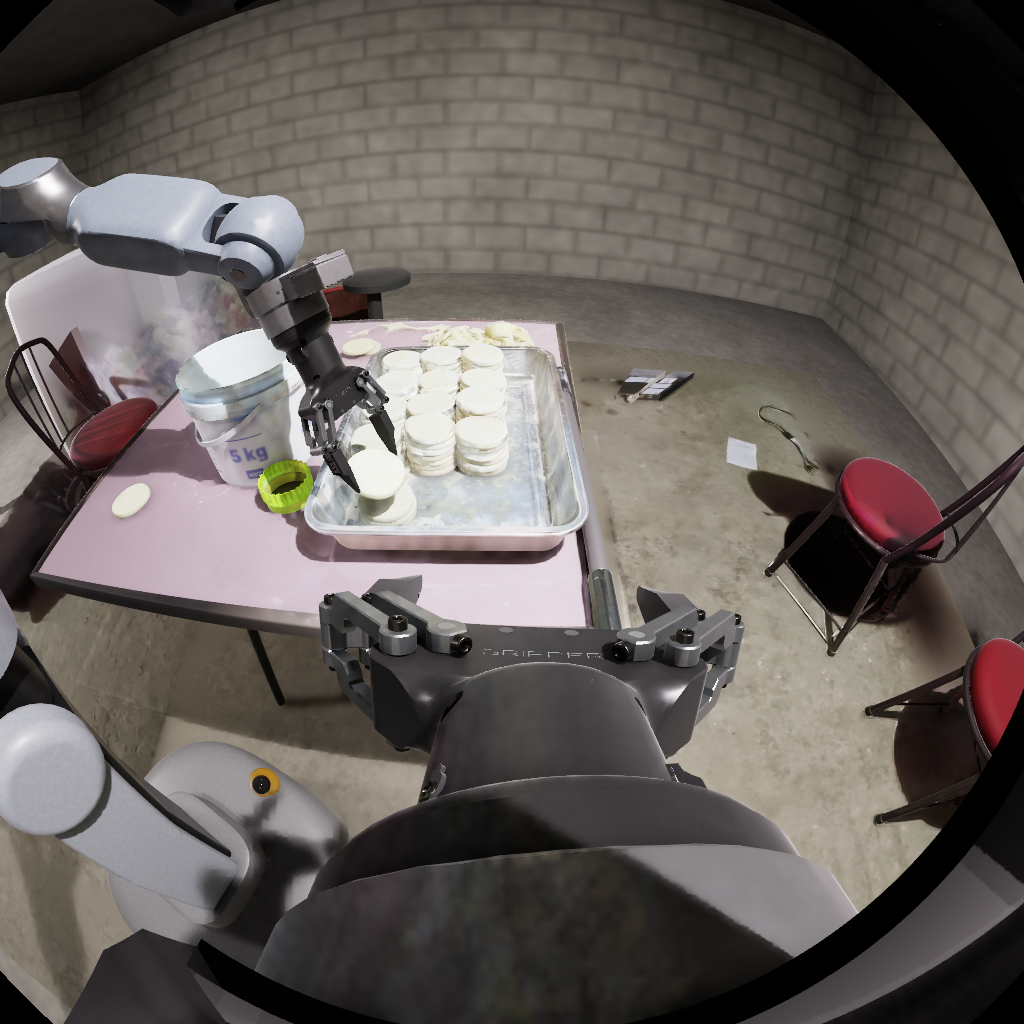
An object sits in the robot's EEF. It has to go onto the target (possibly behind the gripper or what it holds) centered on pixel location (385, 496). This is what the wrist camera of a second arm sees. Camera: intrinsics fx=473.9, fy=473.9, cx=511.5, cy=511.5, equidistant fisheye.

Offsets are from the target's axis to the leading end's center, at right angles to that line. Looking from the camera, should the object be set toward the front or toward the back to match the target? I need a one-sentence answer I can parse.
It should be set toward the back.
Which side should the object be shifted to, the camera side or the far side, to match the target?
The far side, 6 mm.
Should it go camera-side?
No.
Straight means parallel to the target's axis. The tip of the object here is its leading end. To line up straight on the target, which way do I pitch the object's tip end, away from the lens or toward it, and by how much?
Toward the lens, 10°
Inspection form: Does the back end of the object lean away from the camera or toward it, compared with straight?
The back end leans 10° toward the camera.
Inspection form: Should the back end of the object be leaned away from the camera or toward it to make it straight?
The back end should be leaned 10° away from the camera.
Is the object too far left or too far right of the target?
left
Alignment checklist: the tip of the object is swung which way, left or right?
left
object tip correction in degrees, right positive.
9
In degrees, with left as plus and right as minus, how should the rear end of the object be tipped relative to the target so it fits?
+9°
